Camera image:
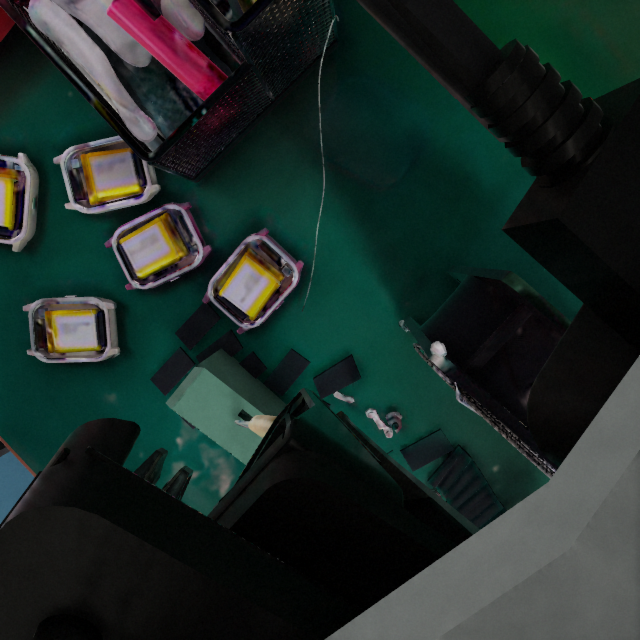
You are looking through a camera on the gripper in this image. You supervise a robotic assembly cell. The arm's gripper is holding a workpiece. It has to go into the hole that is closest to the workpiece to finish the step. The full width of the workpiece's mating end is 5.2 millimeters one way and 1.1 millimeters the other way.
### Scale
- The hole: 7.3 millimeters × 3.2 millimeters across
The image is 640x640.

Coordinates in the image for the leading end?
[237, 423]

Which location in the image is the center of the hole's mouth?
[246, 417]

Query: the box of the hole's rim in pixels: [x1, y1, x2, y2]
[237, 409, 255, 425]

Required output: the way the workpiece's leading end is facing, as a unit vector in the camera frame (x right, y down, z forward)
[-0.36, 0.13, 0.92]

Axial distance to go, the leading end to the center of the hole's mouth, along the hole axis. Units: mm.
Hard to tell from nearly end-on: about 0 to 10 mm. A look from the side would settle it.

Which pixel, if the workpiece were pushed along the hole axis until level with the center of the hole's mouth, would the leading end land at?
[236, 422]

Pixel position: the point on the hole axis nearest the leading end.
[247, 417]

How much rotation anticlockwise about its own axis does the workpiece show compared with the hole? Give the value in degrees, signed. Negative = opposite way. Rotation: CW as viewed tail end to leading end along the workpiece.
2.4

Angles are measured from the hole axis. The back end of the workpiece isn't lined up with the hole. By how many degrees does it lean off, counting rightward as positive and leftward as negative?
+2.1°

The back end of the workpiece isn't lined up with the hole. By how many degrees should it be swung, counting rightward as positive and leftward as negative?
-2.1°

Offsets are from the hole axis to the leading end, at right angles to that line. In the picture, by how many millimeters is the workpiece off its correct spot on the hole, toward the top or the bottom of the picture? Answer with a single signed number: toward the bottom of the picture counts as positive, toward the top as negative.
+2.0 mm

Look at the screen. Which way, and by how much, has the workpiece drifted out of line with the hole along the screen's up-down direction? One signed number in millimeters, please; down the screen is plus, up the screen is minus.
+2.0 mm

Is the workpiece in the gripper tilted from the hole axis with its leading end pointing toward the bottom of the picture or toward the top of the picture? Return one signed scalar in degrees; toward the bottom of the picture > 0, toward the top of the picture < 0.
3.4

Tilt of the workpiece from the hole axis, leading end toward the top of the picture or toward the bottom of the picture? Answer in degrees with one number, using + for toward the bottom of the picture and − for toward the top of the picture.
3.4

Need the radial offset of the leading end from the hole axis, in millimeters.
4.5
